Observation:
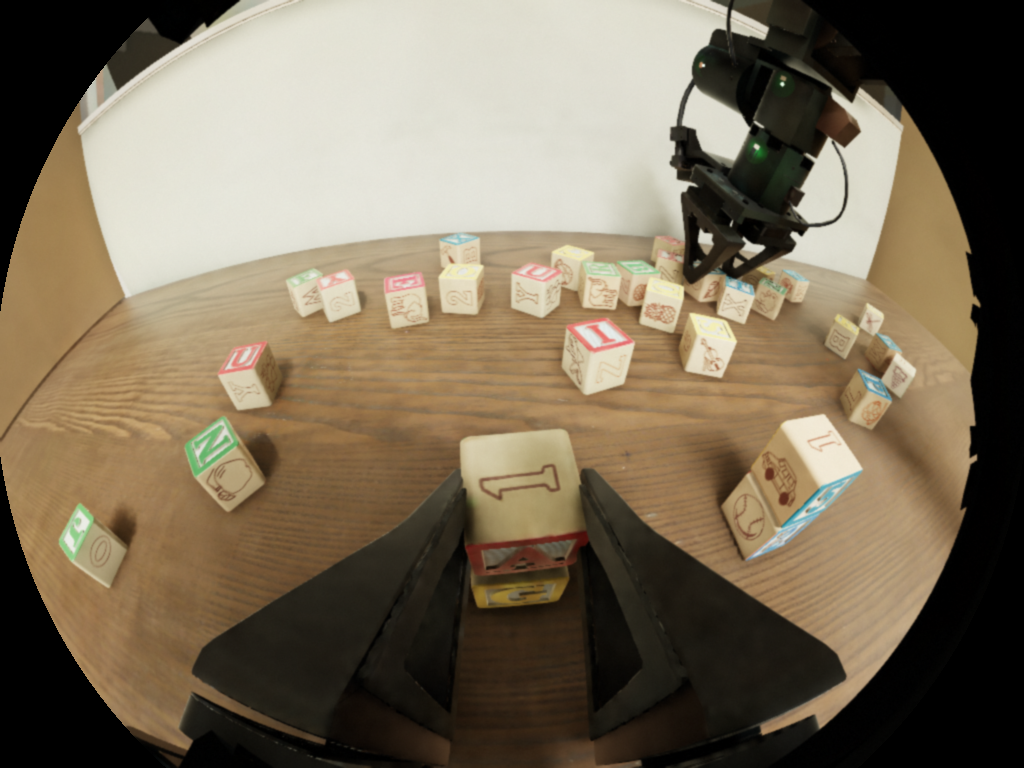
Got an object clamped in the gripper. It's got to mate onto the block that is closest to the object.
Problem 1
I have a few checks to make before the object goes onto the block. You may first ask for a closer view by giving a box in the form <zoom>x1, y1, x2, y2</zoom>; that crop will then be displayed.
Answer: <zoom>440, 420, 630, 610</zoom>
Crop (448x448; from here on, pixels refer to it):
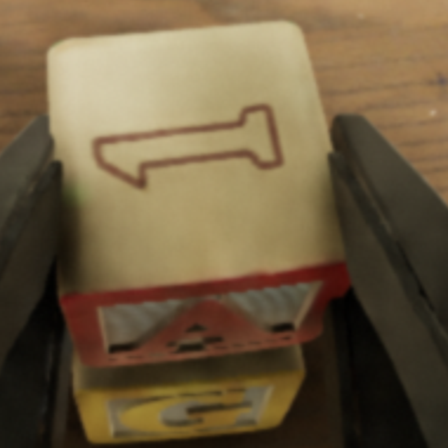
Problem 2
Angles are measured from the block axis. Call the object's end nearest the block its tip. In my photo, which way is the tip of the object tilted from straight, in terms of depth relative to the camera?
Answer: Away from the camera
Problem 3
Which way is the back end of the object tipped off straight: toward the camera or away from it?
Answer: The back end is tipped toward the camera.
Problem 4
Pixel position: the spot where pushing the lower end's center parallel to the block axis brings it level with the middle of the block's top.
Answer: (184, 263)
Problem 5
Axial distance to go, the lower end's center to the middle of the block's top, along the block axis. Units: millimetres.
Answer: 4 mm
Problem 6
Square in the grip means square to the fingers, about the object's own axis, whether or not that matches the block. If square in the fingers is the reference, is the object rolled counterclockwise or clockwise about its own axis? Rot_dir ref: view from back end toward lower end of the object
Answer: counterclockwise
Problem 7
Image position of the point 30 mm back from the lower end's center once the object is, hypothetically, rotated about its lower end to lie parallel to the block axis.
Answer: (193, 124)
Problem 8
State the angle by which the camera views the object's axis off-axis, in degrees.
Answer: 22°
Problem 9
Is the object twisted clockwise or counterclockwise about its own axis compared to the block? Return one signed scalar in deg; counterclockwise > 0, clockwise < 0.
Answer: 1
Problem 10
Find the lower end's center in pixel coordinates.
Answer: (185, 251)
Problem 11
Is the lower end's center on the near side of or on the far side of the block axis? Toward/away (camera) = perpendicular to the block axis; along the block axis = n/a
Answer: far side
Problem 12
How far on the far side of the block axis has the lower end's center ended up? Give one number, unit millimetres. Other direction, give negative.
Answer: 3
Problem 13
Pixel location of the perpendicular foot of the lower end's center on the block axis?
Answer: (180, 268)
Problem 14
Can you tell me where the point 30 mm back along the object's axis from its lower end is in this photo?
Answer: (194, 145)
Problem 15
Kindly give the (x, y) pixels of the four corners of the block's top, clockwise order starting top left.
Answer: (68, 191), (268, 177), (305, 373), (76, 394)
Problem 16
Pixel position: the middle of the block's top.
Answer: (180, 280)
